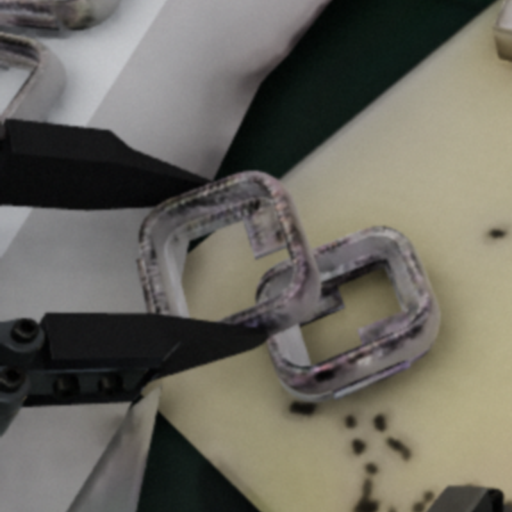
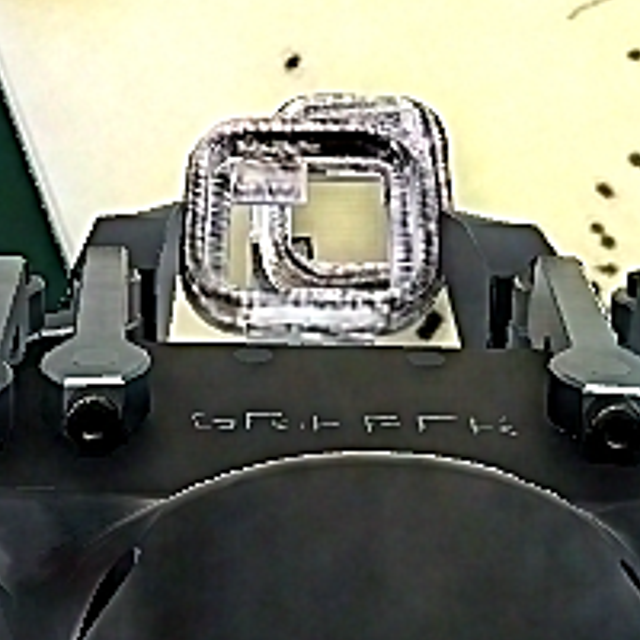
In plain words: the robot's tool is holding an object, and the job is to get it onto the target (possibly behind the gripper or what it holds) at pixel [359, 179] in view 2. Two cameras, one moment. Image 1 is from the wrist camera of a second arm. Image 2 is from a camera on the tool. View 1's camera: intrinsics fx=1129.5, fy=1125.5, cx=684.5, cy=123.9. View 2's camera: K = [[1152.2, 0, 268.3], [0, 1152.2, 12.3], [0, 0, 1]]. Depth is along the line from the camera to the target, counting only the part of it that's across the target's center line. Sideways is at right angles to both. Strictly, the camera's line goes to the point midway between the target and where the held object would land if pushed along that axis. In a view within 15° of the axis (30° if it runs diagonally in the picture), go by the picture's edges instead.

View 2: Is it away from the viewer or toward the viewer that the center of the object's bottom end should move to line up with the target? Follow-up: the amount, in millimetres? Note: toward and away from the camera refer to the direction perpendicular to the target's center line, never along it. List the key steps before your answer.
View 2: lower end at (309, 235), target at (359, 179)
View 1: lower end at (235, 270), target at (342, 298)
Let g be the gap along the axis, d the offset away from view 2's camera, and s the offset to the right in view 2
s ≈ -9.3 mm
In view 2 it looks -12.3 mm out along the axis: 0.53 g + 0.84 d + 0.03 s = -12.3
In view 1 it looks 21.7 mm out along the axis: 0.51 g - 0.22 d - 0.83 s = 21.7
Solving: g = 16.7 mm, d = -24.8 mm
=> 24.8 mm away
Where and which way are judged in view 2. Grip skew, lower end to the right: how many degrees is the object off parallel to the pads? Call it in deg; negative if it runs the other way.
0
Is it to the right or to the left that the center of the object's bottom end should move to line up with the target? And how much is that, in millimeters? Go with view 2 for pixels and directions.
9.3 mm right
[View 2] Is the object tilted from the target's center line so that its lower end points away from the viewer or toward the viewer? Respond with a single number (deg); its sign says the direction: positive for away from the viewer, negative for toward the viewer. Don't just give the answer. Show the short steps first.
If it were straight, the object would be seen about 29° from end-on
It's seen about 28° from end-on
Its back end leans 29 - 28 = 1° toward the viewer, so its lower end points away from the viewer
=> +1
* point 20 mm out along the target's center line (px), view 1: (325, 266)
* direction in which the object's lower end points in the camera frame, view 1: [0.02, 0.56, 0.83]
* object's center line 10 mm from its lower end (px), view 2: (311, 210)
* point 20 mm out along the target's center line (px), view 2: (366, 128)
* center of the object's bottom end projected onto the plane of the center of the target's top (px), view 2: (305, 275)
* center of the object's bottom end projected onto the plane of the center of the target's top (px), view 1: (253, 296)
